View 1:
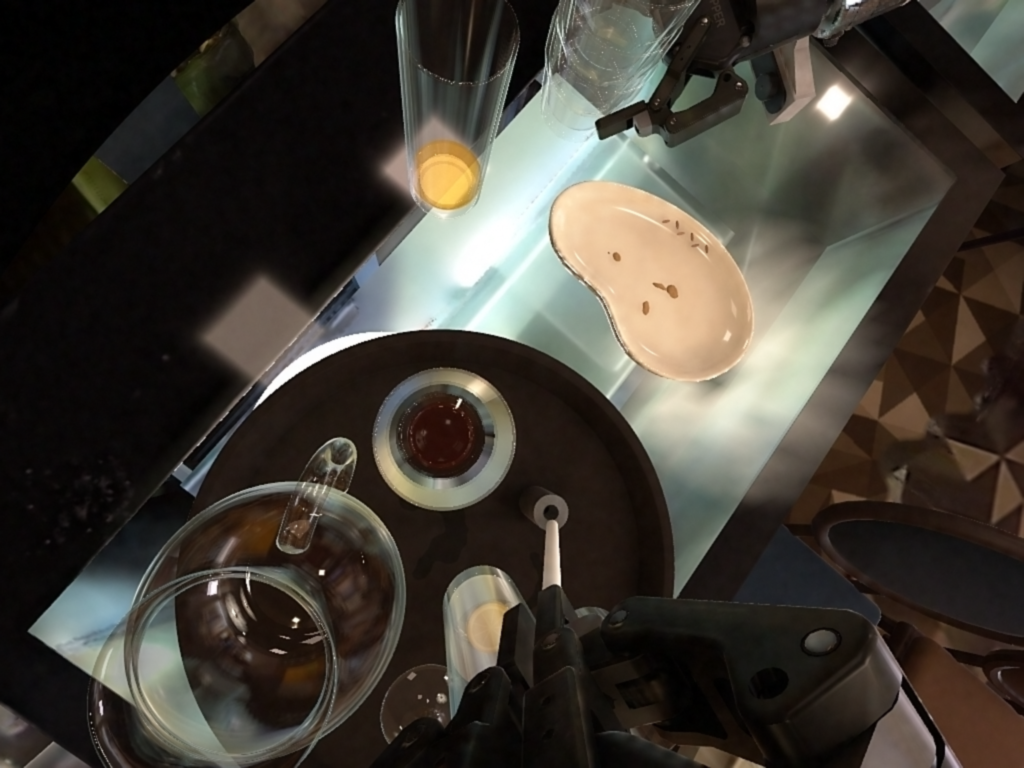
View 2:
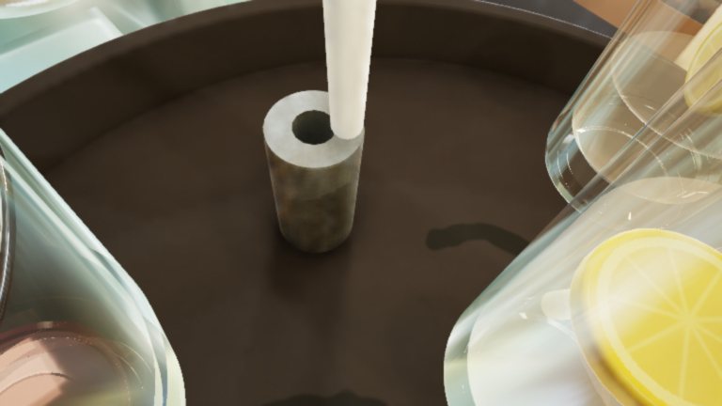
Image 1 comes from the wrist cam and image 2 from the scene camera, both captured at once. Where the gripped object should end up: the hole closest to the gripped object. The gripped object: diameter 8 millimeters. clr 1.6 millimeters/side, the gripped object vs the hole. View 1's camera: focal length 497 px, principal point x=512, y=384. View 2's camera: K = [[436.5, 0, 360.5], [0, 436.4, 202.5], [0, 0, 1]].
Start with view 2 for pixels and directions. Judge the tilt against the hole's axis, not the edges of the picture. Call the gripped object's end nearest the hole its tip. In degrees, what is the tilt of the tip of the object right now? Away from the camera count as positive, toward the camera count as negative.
+15°
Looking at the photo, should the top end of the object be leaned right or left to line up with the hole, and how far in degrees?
Right, 2°
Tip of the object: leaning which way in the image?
Right
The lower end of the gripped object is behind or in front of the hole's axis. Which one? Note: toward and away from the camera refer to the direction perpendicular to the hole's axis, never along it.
in front
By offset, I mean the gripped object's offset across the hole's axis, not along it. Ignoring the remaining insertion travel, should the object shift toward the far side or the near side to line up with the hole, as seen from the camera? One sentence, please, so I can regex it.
It should shift toward the far side.
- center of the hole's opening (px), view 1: x=551, y=512
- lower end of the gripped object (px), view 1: x=552, y=525
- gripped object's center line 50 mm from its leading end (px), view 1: x=552, y=543
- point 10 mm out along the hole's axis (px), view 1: x=555, y=515
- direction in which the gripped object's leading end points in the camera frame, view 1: [0.08, 0.08, 0.99]
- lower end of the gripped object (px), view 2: x=346, y=124
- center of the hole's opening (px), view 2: x=314, y=126
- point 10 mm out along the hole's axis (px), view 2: x=313, y=98
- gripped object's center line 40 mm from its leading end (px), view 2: x=349, y=10
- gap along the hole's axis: 3.2 mm
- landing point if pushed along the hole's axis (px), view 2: x=346, y=132
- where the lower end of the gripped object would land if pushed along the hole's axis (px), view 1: x=550, y=524
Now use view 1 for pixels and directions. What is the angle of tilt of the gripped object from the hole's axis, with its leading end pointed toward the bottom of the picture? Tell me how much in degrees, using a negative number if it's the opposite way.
0
